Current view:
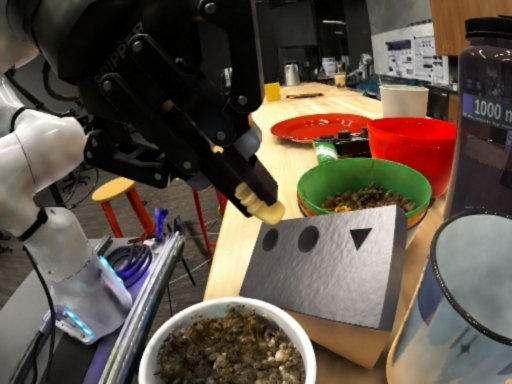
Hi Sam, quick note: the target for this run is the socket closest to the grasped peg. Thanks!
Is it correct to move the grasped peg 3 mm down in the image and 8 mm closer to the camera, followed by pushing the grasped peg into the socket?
No. Tilt the grasped peg's back end 3° down in the image, pivoting on its leading end. Then make that move, and push it straight in.
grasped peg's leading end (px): (277, 215)
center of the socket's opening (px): (308, 238)
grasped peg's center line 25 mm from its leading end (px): (244, 192)
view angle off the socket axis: 46°
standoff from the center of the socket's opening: 22 mm
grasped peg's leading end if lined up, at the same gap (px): (282, 224)
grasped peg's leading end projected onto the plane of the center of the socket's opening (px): (302, 230)
